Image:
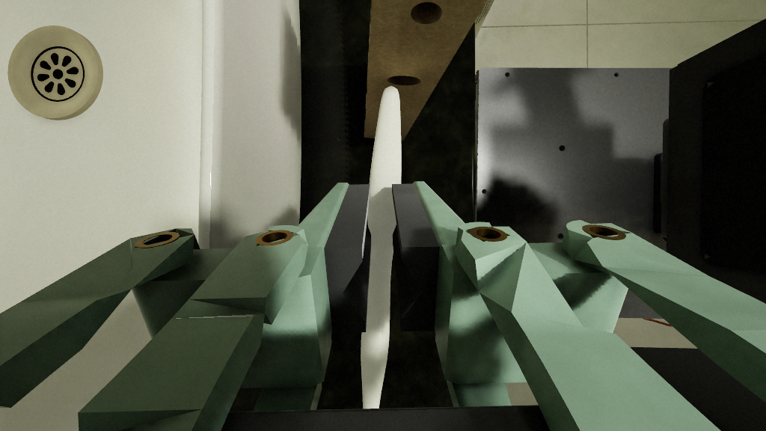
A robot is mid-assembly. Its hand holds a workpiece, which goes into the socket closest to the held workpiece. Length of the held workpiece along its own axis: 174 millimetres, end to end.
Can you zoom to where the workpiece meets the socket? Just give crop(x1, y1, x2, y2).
crop(320, 70, 480, 230)
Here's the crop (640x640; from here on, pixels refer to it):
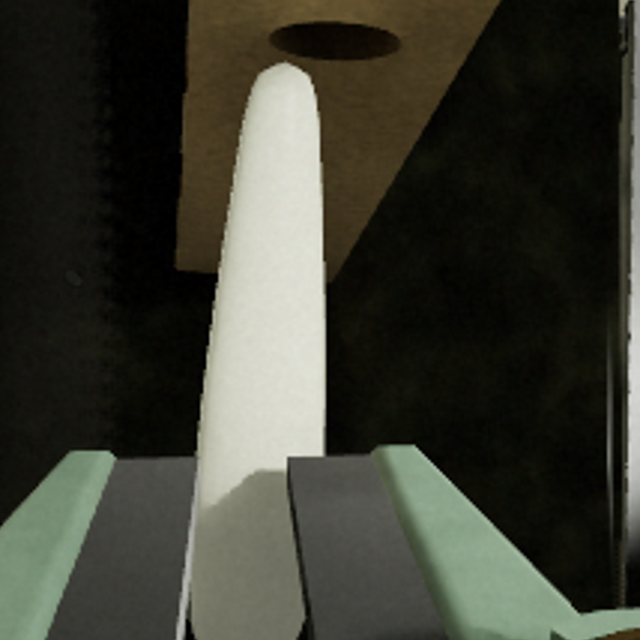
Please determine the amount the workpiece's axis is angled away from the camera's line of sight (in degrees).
54.7°
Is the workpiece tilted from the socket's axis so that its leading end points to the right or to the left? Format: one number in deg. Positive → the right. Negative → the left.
-0.4
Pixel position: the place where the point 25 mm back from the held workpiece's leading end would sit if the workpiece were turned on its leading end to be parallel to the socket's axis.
(269, 303)
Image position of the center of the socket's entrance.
(334, 41)
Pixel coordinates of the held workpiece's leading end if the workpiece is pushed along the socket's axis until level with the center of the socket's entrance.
(286, 38)
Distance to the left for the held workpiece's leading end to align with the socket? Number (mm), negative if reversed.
-5.1
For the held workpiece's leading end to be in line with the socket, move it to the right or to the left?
right
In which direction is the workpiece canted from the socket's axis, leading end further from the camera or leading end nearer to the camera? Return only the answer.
further
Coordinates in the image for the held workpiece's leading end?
(284, 65)
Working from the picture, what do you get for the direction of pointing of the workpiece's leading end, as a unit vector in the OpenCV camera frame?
[0.06, -0.98, 0.19]
